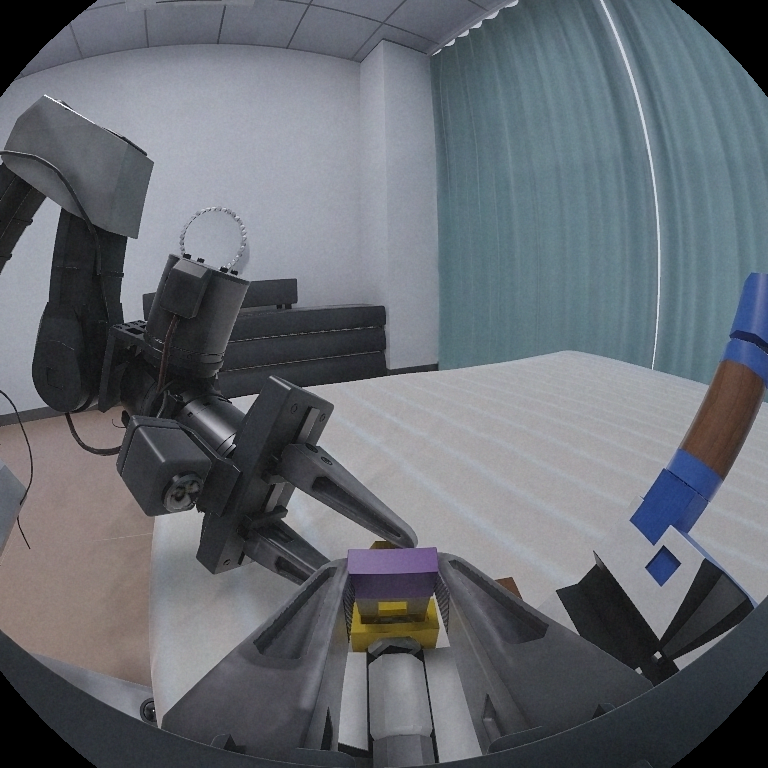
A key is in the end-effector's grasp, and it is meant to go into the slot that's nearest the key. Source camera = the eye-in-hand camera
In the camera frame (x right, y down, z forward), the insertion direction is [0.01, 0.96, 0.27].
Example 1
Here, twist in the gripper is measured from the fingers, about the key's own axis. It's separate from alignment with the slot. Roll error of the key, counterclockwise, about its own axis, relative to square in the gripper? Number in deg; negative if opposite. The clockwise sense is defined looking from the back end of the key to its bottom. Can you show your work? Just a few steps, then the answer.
Across its bottom, its midline runs from (361, 612) to (423, 610)
Square in the fingers, that would run from (361, 613) to (423, 610)
So it's rolled about 2° clockwise
Answer: -2
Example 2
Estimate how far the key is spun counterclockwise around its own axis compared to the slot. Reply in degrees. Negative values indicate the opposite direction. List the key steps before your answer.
Across its bottom, its midline runs from (361, 612) to (423, 610)
Matched to the slot, that would run from (361, 613) to (423, 610)
So it's rolled about 2° clockwise
Answer: -2
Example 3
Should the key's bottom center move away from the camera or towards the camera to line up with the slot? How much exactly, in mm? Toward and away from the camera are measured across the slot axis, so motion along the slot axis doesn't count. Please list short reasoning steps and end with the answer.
Bottom at (392, 612), slot at (393, 616)
Gap along the axis ≈ 2.4 mm
Pushed straight in, it lands at (392, 615)
Its miss has a component of 0.6 px away from the camera
Scale that way ≈ 2.09 px/mm
Offset = 0.6 / 2.09 = 0.3 mm
Answer: 0.3 mm towards
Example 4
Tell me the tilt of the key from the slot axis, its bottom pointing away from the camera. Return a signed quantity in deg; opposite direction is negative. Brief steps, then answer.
Bottom at (392, 612)
30 mm back along its center line: (392, 580)
If it were straight, that would be at (393, 559)
The difference has a component of 18.7 px towards the camera
At about 2.36 px/mm, that's 18.7 / 2.36 = 7.9 mm
Its back end leans asin(7.9 / 30) = 15° that way, so its bottom points away from the camera
Answer: +15
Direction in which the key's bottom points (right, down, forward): [0.02, 0.86, 0.52]
